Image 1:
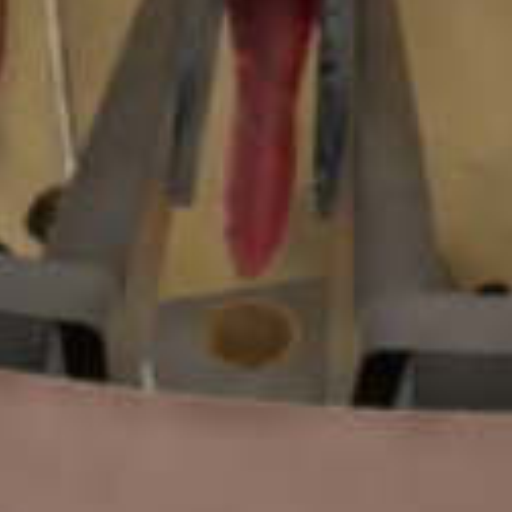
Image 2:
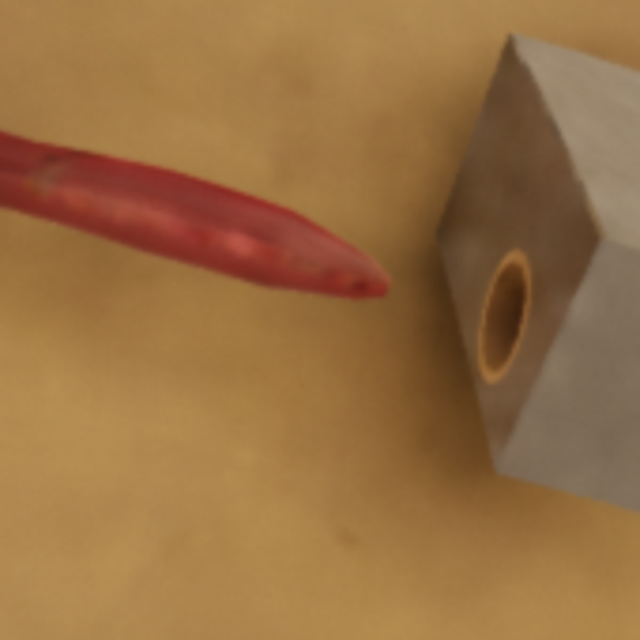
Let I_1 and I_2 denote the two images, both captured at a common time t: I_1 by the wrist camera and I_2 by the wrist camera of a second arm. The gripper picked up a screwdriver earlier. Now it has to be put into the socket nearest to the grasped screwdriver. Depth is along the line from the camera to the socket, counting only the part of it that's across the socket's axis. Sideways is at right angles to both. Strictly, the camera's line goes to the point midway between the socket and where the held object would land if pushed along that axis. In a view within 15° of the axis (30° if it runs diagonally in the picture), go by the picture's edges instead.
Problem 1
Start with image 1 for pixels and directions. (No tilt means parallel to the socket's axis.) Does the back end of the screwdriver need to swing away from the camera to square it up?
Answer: Yes
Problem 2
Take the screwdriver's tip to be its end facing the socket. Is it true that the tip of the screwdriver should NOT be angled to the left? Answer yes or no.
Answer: yes
